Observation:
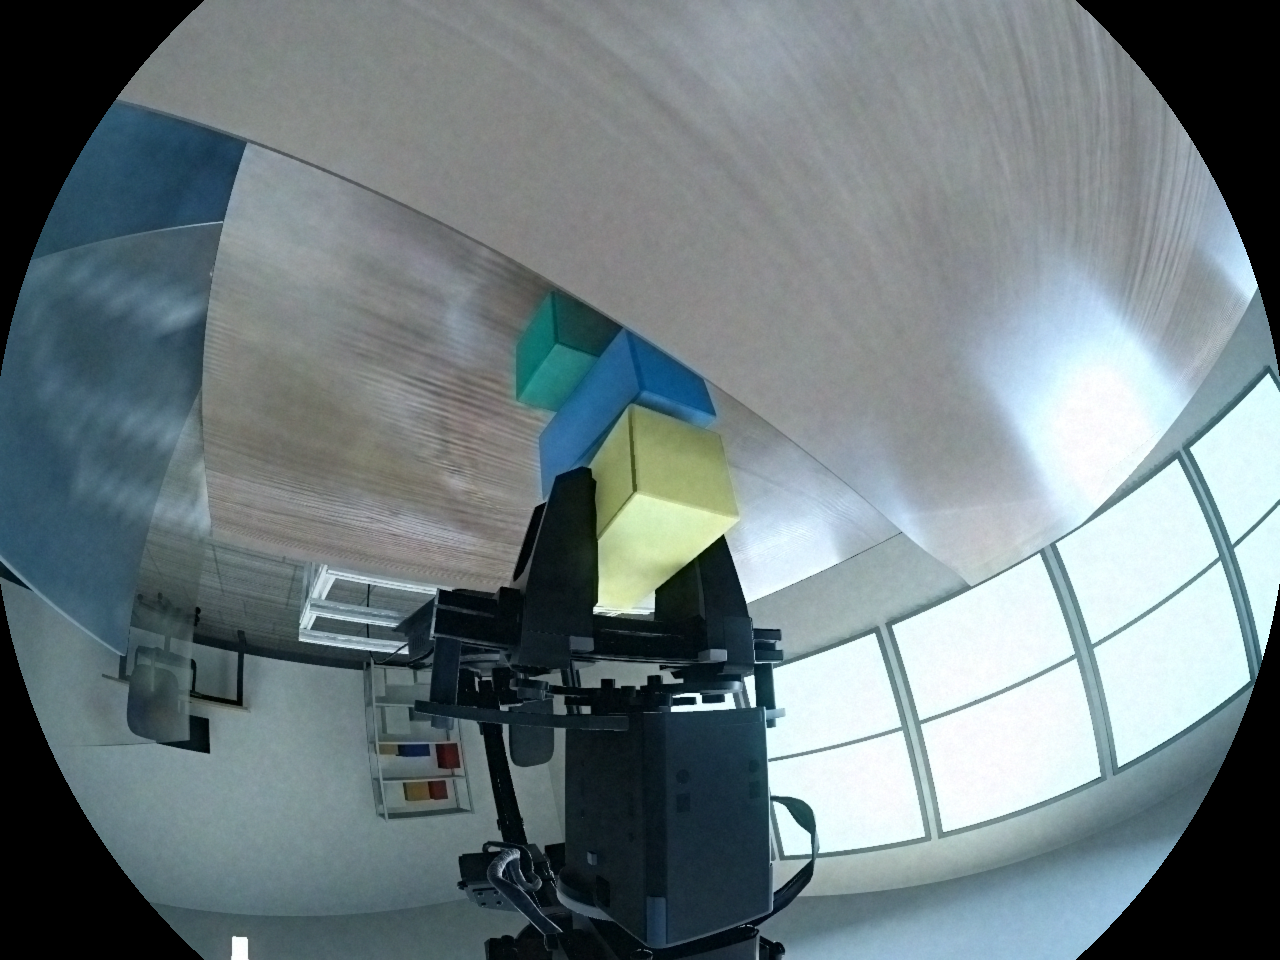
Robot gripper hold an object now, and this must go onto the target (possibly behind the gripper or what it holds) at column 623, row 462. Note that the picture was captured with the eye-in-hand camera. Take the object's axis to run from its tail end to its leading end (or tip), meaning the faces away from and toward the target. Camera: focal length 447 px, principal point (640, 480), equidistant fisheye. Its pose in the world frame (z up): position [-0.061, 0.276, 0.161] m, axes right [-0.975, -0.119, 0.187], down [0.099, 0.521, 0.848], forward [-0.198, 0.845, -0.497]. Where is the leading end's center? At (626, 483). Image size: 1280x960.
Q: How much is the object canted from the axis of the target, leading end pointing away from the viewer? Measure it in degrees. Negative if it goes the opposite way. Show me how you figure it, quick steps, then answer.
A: Leading end at (626, 483)
20 mm back along its center line: (629, 540)
If it were straight, that would be at (638, 543)
The difference has a component of 3.8 px toward the viewer
At about 1.34 px/mm, that's 3.8 / 1.34 = 2.8 mm
Its tail end leans asin(2.8 / 20) = 8° that way, so its leading end points away from the viewer
So: 8
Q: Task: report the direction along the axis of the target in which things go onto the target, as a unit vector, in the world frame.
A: [0.00, 0.00, -1.00]
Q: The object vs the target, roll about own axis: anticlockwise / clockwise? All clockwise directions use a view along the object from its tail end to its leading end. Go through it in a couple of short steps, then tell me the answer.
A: Across its leading end, its midline runs from (583, 471) to (666, 494)
Matched to the target, that would run from (585, 468) to (663, 497)
So it's rolled about 8° anticlockwise
So: Anticlockwise
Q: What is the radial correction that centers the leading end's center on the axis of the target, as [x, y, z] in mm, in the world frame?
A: [-0.4, 0.3, 0.0]
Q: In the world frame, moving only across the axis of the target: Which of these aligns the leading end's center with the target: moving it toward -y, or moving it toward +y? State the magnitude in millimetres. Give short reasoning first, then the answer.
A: Move to the right ≈ 0.3 mm, along [-0.98, -0.19, 0.00]
Move away from the viewer ≈ 0.3 mm, along [-0.19, 0.98, 0.00]
y: 0.3 × -0.19 + 0.3 × 0.98 = 0.2 mm
So: +y, 0.2 mm
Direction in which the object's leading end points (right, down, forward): [-0.06, -0.79, 0.62]
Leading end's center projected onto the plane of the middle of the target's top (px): (622, 462)
